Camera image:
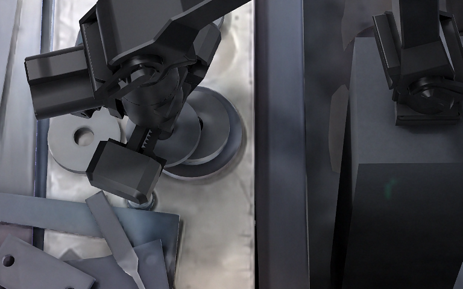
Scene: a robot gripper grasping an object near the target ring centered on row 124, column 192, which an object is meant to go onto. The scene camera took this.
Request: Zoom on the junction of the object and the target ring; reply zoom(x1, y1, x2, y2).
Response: zoom(60, 60, 270, 270)
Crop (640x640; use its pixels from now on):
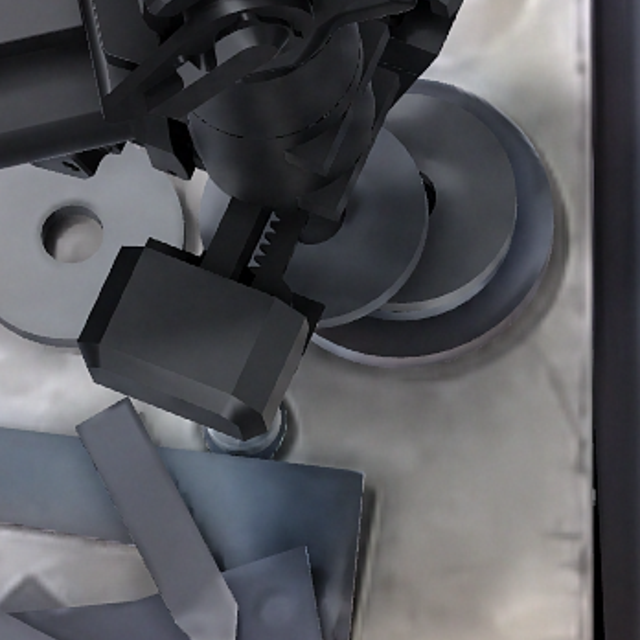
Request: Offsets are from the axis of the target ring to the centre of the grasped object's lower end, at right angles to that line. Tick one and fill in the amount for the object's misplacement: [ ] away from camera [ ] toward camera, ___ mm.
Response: Toward camera, 6 mm
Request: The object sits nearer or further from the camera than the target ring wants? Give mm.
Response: Nearer, 6 mm.
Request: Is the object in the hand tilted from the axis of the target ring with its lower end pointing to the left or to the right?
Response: Right
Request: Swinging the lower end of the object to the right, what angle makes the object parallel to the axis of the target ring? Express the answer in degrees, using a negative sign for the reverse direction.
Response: -5
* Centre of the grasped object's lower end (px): (315, 221)
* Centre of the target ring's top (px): (402, 197)
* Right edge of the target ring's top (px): (516, 180)
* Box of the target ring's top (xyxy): [290, 93, 515, 304]
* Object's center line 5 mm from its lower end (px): (313, 216)
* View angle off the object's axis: 23°
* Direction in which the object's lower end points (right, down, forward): [0.11, 0.35, 0.93]
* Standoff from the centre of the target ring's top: 5 mm
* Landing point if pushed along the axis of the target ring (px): (316, 227)
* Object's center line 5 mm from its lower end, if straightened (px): (314, 215)
